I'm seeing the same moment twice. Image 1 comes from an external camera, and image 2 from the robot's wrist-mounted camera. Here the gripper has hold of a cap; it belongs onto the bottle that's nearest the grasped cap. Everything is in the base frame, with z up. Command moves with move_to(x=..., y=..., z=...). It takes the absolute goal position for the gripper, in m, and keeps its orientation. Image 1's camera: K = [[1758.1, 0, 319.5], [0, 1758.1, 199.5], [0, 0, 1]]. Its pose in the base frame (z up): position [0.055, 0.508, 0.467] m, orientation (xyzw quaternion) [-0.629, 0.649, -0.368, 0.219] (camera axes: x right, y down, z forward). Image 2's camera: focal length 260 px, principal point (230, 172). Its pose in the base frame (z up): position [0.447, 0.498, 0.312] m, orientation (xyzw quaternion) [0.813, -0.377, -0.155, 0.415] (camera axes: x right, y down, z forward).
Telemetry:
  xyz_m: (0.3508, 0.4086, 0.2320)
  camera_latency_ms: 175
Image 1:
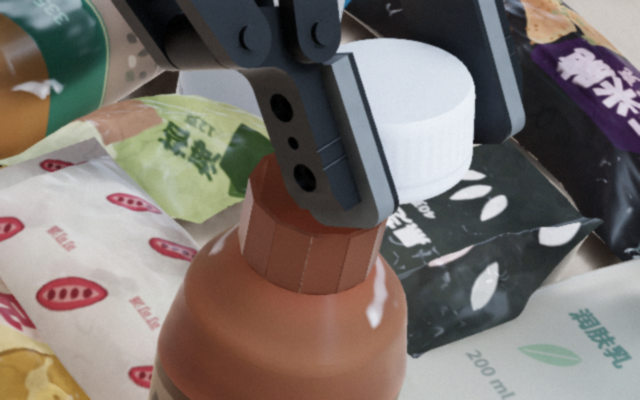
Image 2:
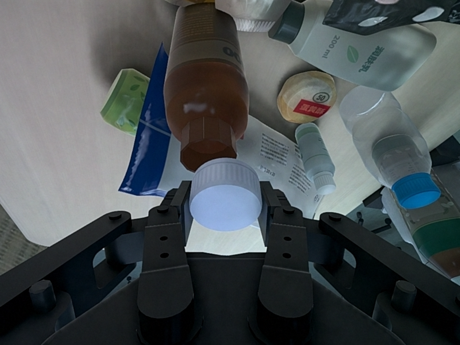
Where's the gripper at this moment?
(0.3508, 0.4086, 0.2320)
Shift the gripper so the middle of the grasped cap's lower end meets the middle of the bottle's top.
move_to(x=0.3515, y=0.4217, z=0.2207)
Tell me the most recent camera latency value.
175 ms
